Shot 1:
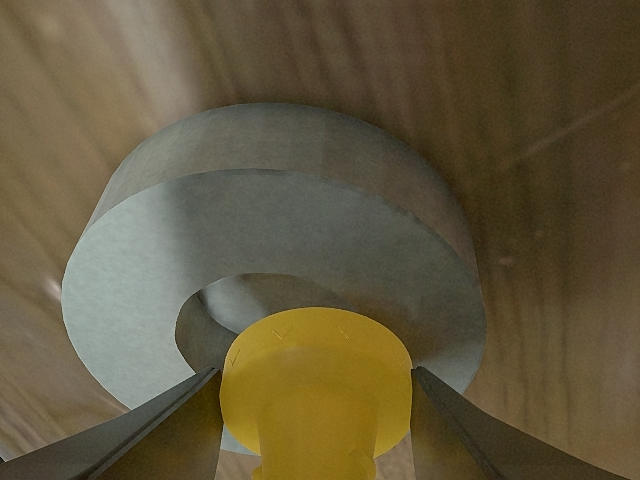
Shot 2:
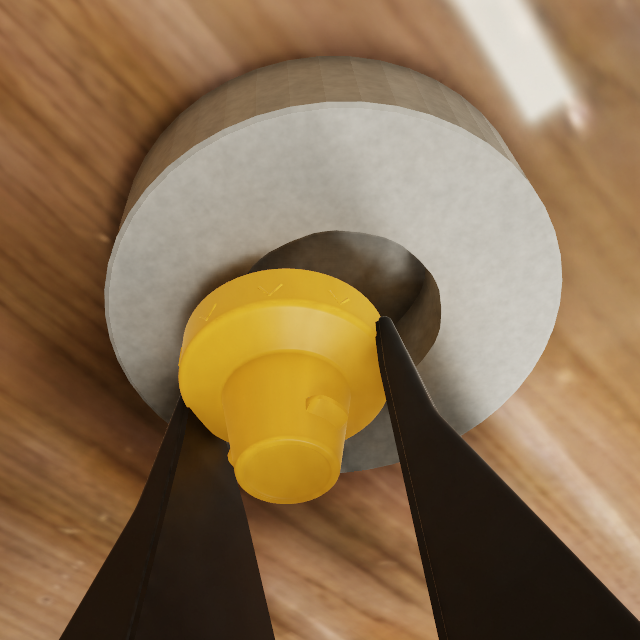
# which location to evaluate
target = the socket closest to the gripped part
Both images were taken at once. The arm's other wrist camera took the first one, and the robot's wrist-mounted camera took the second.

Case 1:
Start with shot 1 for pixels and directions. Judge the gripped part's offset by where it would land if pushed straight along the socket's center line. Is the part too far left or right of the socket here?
right
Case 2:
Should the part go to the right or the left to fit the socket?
It should go to the left.
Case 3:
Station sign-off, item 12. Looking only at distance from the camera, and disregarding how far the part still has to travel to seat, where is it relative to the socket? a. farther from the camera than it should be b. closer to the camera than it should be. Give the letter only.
a
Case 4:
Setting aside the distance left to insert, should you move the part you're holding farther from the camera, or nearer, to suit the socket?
Nearer
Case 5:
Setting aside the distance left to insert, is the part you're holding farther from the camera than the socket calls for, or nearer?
Farther
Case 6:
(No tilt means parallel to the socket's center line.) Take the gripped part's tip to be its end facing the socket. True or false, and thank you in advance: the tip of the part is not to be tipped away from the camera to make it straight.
True
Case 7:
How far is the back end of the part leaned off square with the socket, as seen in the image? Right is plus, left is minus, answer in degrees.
2°
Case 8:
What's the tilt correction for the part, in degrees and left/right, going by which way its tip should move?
2° right
